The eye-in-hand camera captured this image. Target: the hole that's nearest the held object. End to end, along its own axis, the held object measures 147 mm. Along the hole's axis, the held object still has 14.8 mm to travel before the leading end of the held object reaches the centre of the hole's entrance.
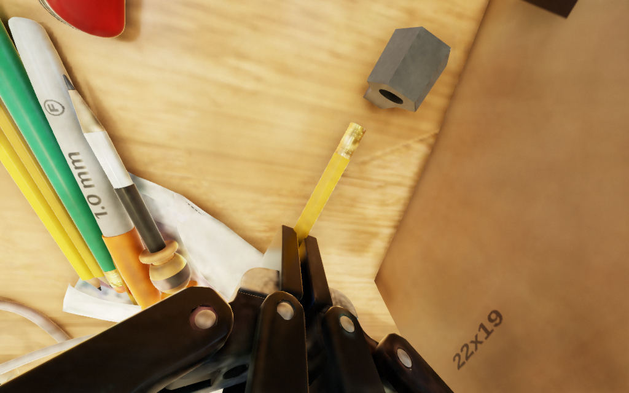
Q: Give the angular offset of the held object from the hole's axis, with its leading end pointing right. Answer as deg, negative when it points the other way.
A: -2
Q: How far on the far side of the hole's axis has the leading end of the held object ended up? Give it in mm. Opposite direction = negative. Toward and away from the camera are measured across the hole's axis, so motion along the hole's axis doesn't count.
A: +1.2
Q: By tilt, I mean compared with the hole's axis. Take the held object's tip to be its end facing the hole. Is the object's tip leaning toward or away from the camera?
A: It's leaning away from the camera.
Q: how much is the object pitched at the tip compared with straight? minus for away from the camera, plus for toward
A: -6°
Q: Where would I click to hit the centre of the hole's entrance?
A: (391, 96)
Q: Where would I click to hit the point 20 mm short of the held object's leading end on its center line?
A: (334, 170)
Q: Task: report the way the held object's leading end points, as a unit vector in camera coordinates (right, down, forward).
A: [0.47, -0.86, -0.20]
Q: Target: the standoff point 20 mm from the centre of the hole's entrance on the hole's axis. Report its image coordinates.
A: (362, 144)
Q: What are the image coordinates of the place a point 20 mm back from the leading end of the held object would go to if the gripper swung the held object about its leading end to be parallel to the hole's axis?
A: (333, 169)
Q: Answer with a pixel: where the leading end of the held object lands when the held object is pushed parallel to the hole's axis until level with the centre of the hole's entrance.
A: (379, 91)
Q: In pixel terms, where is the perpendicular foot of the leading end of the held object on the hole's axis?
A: (369, 132)
